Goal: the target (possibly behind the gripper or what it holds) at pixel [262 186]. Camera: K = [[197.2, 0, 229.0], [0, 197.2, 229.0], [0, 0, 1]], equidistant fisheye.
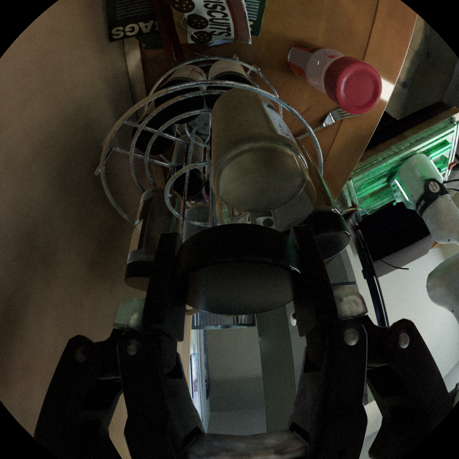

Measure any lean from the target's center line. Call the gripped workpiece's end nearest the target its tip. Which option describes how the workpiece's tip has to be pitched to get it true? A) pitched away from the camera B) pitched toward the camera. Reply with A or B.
B
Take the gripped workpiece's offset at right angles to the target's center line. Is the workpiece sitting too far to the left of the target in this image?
Yes
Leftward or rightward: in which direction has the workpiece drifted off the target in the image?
Leftward
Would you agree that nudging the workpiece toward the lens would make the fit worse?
No
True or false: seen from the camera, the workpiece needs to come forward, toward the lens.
True
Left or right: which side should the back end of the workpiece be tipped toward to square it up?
Right
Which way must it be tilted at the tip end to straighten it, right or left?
left
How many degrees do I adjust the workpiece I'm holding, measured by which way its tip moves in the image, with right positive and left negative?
-2°
